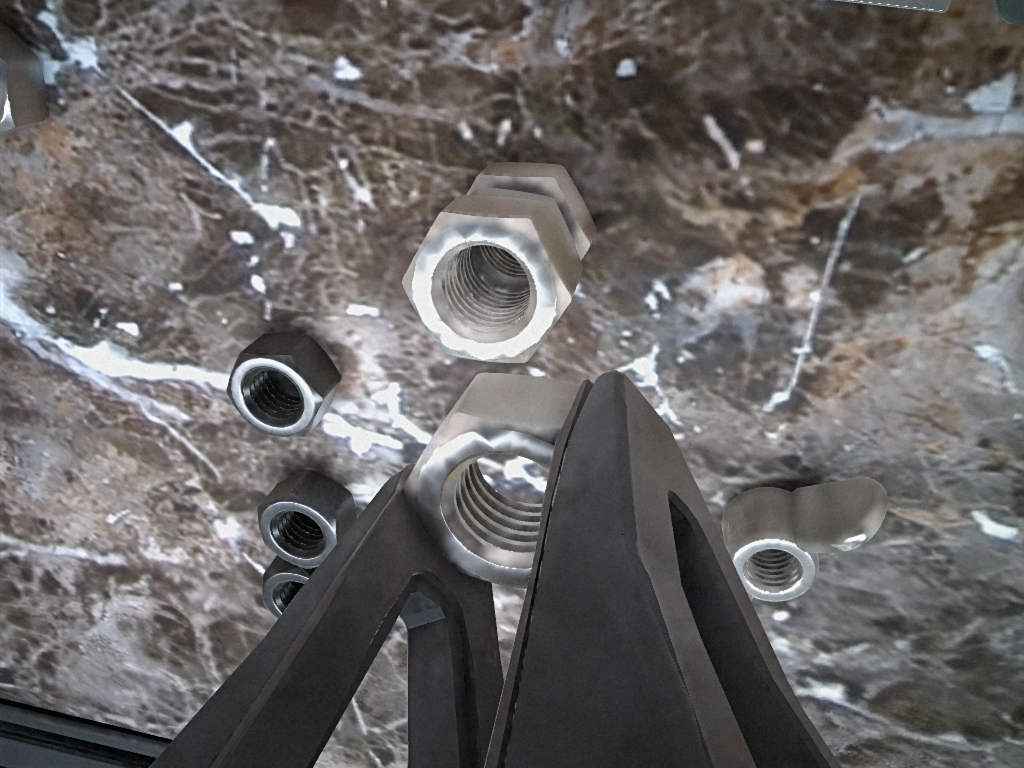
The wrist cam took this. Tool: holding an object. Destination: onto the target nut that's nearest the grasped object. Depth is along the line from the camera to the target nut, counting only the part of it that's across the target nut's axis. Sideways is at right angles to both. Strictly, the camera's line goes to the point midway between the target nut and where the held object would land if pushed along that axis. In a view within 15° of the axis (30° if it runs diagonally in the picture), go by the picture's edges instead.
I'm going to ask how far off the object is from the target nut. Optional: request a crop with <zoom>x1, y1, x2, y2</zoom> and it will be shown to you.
<zoom>340, 110, 820, 590</zoom>
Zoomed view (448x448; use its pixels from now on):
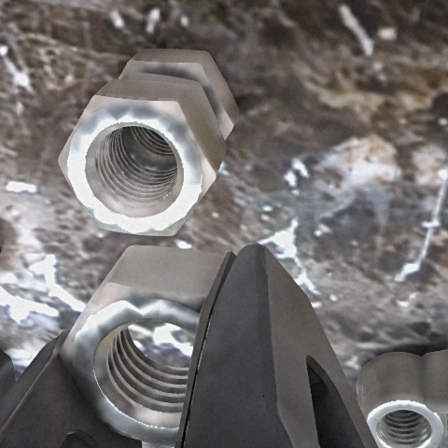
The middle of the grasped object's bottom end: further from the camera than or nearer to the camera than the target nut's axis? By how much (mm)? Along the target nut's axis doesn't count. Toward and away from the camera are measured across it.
6.3 mm further
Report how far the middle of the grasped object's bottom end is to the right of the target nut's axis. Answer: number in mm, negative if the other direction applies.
16.1
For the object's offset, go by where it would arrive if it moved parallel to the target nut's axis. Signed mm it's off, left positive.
-16.1 mm
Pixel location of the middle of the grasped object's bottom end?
x=177, y=321
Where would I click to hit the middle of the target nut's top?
x=133, y=171
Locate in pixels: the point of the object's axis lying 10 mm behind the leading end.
x=162, y=364
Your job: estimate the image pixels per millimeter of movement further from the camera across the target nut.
5.5
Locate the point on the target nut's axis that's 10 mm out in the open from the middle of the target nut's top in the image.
x=116, y=194
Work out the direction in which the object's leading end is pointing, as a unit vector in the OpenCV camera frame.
[0.22, -0.46, 0.86]
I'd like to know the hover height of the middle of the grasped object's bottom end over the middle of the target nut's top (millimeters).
24.0
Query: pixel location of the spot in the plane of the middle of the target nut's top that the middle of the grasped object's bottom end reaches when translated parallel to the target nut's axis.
x=205, y=244
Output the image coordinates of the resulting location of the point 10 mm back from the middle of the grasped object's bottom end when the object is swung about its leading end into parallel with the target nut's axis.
x=162, y=364
